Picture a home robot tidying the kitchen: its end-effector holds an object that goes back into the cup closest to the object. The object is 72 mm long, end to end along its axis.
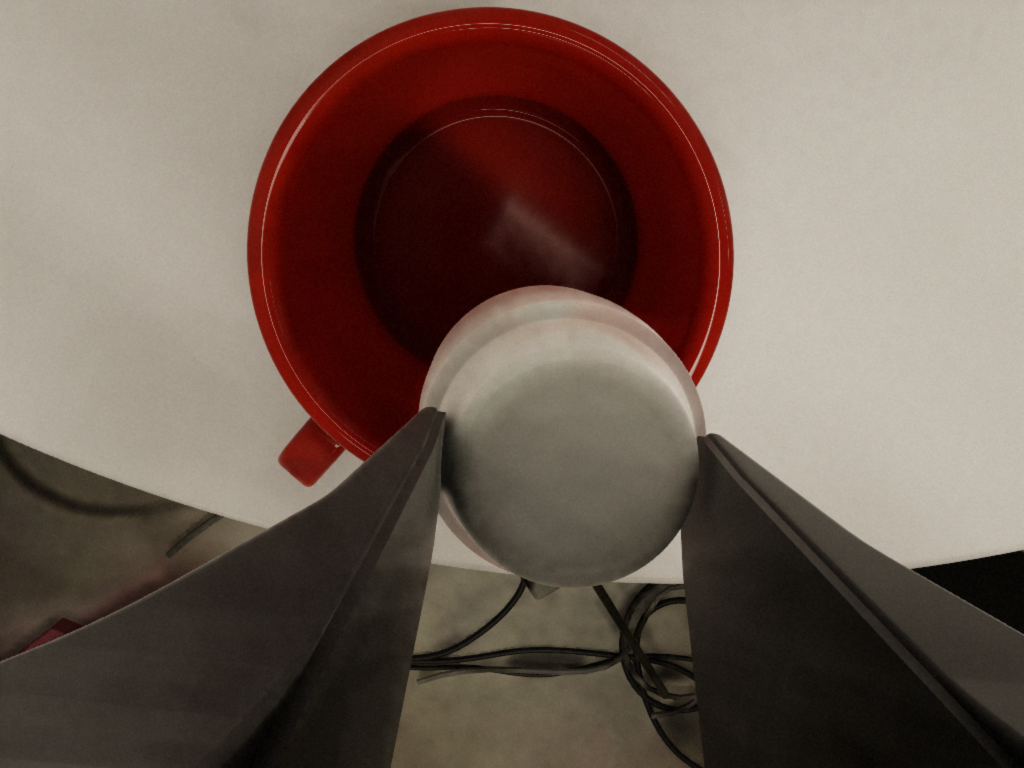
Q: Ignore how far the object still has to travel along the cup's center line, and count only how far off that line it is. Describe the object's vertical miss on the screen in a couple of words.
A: Too far down

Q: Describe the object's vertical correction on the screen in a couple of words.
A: Move it up

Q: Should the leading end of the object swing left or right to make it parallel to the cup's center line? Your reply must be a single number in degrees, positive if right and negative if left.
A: 0

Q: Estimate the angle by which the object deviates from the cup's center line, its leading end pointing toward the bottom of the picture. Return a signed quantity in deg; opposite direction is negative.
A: 1

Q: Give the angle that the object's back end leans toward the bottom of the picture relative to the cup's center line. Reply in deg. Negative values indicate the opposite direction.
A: -1
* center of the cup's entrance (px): [492, 266]
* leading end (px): [544, 404]
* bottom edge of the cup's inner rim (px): [493, 479]
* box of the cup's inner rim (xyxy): [273, 33, 713, 478]
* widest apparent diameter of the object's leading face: 239 px
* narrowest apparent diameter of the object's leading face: 232 px
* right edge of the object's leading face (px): [663, 404]
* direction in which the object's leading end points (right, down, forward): [-0.01, -0.18, 0.98]
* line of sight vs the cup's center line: 5°
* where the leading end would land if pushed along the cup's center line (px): [543, 400]
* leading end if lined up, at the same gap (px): [492, 268]
